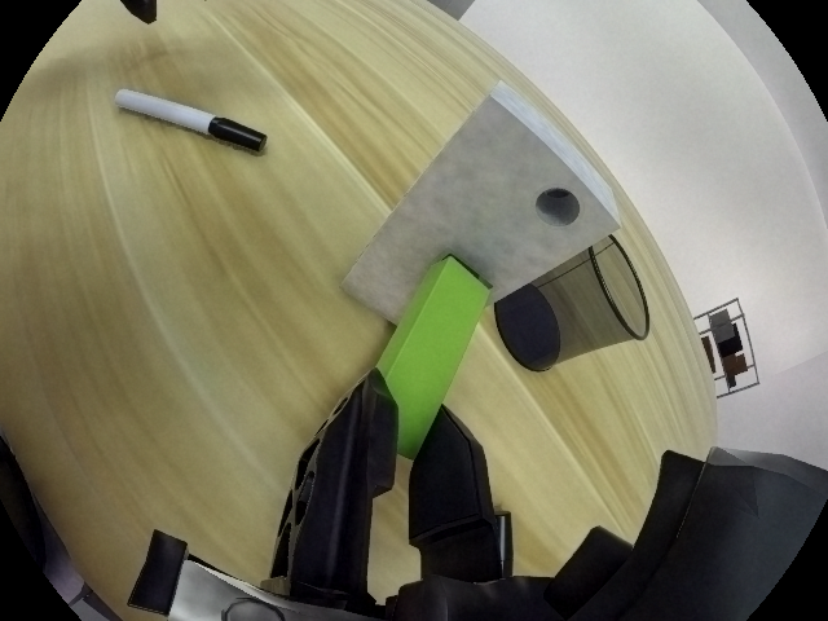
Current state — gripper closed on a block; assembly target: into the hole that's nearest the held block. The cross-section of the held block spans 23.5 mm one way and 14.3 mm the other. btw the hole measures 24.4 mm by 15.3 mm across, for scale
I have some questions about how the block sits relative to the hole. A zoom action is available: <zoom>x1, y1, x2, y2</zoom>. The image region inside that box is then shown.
<zoom>310, 200, 540, 430</zoom>
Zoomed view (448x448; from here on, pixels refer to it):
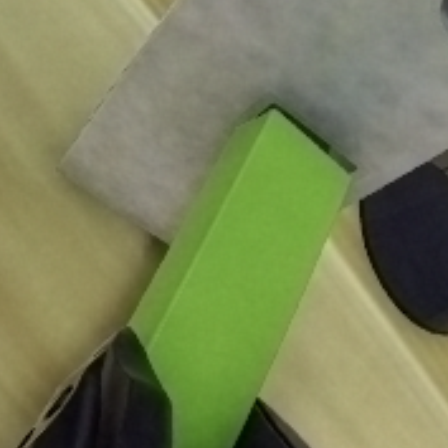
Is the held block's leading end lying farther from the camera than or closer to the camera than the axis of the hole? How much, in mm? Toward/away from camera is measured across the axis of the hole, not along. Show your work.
Leading end at (294, 151), hole at (296, 151)
Gap along the axis ≈ 4.5 mm
Pushed straight in, it lands at (299, 136)
Its miss has a component of 14.7 px closer to the camera
Scale that way ≈ 3.11 px/mm
Offset = 14.7 / 3.11 = 4.7 mm
Answer: 4.7 mm closer
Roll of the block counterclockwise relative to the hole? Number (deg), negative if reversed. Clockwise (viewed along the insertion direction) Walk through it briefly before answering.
Across its leading end, its midline runs from (254, 116) to (331, 183)
Matched to the hole, that would run from (251, 118) to (335, 182)
So it's rolled about 6° clockwise
Answer: -6
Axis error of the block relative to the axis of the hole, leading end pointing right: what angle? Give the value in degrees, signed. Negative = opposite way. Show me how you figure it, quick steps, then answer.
Leading end at (294, 151)
50 mm back along its center line: (190, 363)
If it were straight, that would be at (217, 360)
The difference has a component of 25.5 px left
At about 5.74 px/mm, that's 25.5 / 5.74 = 4.4 mm
Its back end leans asin(4.4 / 50) = 5° that way, so its leading end points right
Answer: 5
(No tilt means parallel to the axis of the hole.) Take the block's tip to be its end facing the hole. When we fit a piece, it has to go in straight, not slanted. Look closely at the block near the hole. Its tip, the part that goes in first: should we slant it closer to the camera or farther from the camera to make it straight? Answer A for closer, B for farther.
B
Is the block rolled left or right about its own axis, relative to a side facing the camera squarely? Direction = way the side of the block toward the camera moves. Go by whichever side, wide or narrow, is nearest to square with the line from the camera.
right
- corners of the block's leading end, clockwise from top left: (235, 126), (274, 106), (353, 176), (311, 190)
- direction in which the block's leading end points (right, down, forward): [0.43, -0.81, 0.40]
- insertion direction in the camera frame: [0.34, -0.76, 0.56]
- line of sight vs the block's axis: 57°
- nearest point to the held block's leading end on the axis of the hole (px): (291, 165)
